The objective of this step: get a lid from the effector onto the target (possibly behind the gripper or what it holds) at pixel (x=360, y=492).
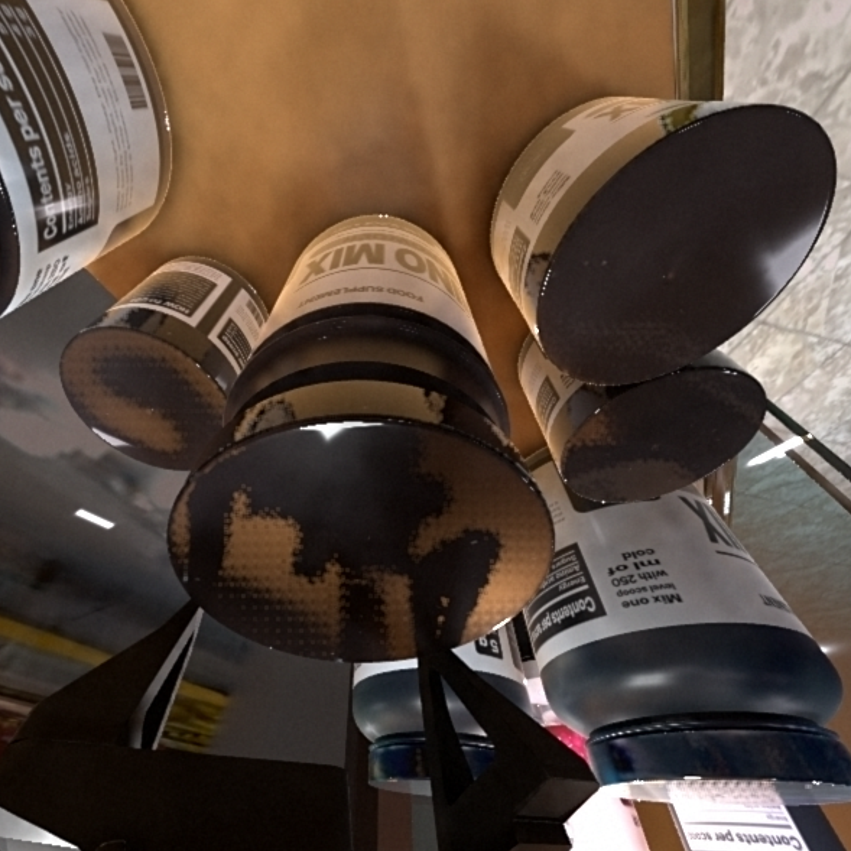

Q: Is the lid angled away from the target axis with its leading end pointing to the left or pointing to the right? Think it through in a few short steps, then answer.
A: Leading end at (358, 539)
10 mm back along its center line: (358, 560)
If it were straight, that would be at (356, 562)
The difference has a component of 1.1 px to the right
At about 2.83 px/mm, that's 1.1 / 2.83 = 0.4 mm
Its tail end leans asin(0.4 / 10) = 2° that way, so its leading end points to the left
So: left

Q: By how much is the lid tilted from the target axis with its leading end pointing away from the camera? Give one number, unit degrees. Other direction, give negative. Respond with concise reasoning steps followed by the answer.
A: If it were straight, the lid would be seen about 54° from end-on
It's seen about 48° from end-on
Its tail end leans 54 - 48 = 6° nearer to the camera, so its leading end points further from the camera
So: 6

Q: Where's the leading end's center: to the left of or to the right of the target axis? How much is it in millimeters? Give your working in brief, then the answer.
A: Leading end at (358, 539), target at (360, 492)
Gap along the axis ≈ 23.7 mm
Pushed straight on, it lands at (361, 493)
Its miss has a component of 0.2 px to the right
Scale that way ≈ 2.42 px/mm
Offset = 0.2 / 2.42 = 0.1 mm
So: 0.1 mm right

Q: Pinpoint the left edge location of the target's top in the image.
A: (223, 484)

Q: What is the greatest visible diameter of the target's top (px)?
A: 289

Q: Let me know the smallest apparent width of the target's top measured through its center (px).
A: 204
